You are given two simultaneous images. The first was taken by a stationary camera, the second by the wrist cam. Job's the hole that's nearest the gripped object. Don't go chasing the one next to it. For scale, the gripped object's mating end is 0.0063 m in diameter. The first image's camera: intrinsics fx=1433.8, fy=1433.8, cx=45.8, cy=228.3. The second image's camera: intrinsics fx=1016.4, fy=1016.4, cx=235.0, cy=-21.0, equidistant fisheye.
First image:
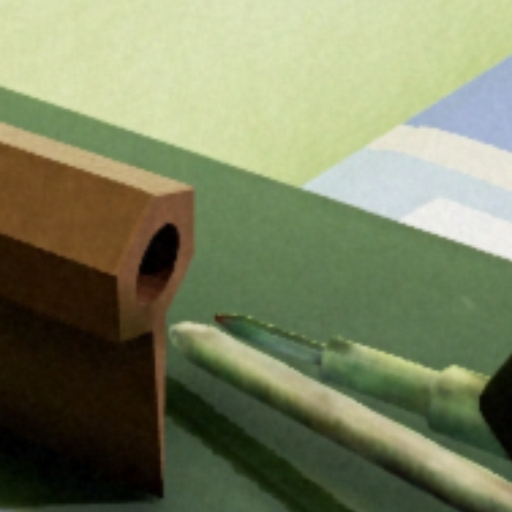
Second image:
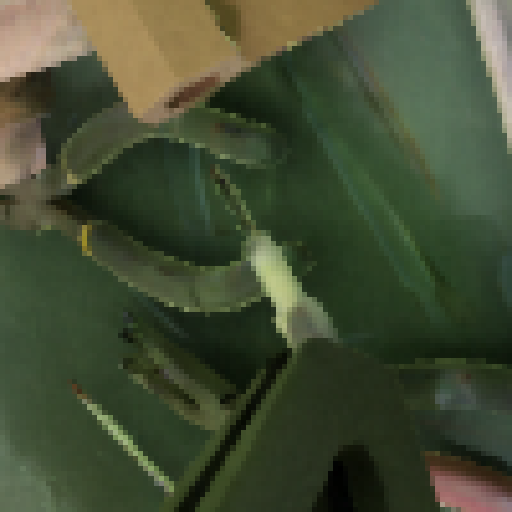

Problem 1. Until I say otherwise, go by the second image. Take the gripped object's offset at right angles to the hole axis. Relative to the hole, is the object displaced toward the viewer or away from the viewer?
Away from the viewer

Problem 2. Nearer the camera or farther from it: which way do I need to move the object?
Nearer the camera.

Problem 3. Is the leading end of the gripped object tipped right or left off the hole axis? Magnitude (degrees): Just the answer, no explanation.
1.7 degrees right

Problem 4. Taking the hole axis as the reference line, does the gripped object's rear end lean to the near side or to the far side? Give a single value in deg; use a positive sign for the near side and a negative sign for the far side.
0.3
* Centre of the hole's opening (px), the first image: (158, 264)
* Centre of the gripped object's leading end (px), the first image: (216, 317)
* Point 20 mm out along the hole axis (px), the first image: (336, 329)
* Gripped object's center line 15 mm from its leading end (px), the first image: (358, 368)
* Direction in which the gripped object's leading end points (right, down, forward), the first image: [-0.83, -0.29, 0.48]
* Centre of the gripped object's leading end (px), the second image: (212, 165)
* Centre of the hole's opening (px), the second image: (193, 92)
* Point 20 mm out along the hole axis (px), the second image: (269, 215)
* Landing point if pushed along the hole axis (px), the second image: (178, 108)
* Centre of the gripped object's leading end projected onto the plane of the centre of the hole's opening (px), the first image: (132, 286)
